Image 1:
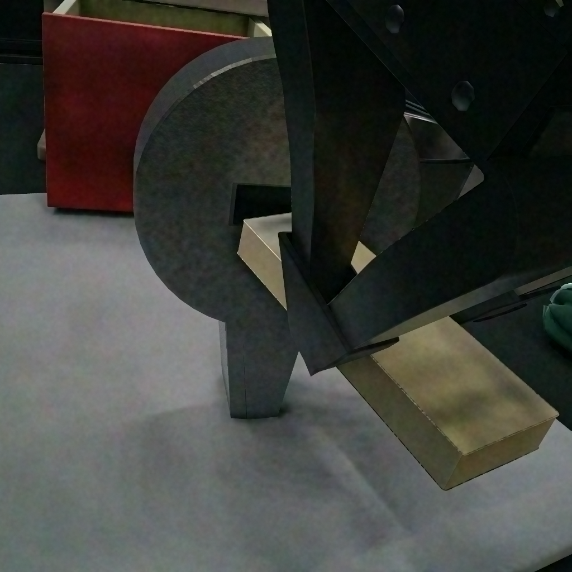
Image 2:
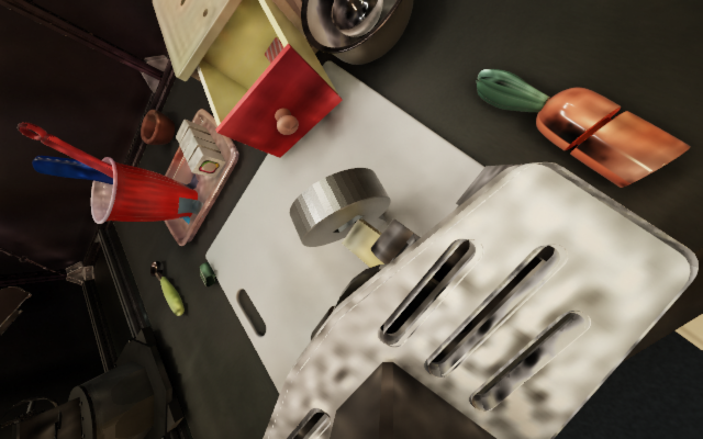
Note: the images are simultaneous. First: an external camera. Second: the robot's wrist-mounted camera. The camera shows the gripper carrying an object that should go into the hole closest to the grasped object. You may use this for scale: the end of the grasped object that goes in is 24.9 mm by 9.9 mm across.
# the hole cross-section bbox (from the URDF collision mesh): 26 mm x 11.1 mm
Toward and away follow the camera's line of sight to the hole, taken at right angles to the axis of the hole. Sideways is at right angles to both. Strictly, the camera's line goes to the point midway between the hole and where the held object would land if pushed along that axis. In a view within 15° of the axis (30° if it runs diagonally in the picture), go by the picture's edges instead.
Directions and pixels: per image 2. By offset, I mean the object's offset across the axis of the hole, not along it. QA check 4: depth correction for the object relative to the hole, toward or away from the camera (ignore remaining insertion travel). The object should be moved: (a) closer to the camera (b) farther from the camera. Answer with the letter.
a
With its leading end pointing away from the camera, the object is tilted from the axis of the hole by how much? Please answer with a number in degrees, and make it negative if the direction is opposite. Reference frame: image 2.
2.3
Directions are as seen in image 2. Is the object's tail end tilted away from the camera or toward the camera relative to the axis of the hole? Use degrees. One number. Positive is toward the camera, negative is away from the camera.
2.3
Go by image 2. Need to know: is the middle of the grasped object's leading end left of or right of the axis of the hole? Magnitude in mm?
0.4 mm right
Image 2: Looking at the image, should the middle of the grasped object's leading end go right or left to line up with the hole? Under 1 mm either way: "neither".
neither
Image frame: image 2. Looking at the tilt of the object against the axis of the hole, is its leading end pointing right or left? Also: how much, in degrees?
23.5 degrees left
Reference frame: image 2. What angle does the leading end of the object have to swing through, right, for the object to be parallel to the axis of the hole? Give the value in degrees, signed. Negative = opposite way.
23.5
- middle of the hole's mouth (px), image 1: (283, 206)
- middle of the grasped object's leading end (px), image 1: (279, 229)
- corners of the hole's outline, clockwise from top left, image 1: (236, 184), (333, 189), (327, 227), (232, 224)
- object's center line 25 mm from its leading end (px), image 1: (335, 284)
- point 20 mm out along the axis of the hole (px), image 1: (300, 239)
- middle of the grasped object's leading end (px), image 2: (351, 230)
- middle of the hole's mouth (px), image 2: (348, 224)
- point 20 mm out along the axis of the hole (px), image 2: (359, 246)
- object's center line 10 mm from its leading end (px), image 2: (361, 238)
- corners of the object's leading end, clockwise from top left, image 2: (357, 218), (362, 218), (346, 241), (341, 243)
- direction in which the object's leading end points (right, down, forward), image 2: [-0.76, -0.59, 0.28]
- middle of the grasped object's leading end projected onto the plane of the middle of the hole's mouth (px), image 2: (349, 225)
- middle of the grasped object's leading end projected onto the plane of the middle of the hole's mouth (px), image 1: (275, 221)
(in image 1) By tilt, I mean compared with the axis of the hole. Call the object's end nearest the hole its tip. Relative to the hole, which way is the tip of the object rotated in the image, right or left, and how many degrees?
Left, 14.6 degrees
